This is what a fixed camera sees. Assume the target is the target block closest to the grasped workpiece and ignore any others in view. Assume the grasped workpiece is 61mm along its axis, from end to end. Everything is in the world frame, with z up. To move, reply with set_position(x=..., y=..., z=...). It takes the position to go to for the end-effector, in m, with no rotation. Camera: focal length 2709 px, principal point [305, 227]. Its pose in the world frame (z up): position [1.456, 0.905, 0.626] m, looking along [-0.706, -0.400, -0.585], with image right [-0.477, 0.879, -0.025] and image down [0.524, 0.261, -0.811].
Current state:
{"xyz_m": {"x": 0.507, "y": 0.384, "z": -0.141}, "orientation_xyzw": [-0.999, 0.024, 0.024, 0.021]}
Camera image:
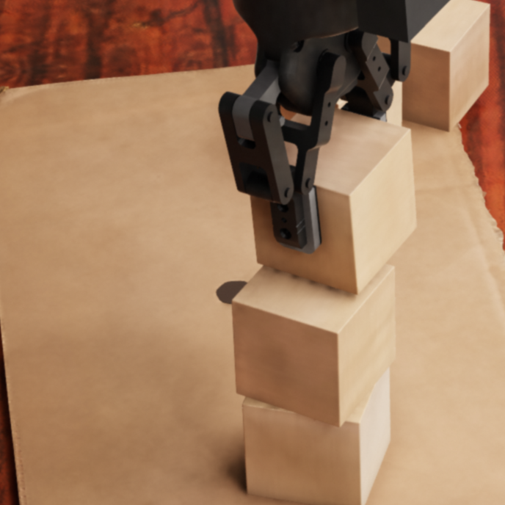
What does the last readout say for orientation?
[-0.999, 0.024, 0.024, 0.021]
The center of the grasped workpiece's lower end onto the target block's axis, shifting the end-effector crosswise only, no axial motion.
set_position(x=0.535, y=0.386, z=-0.141)
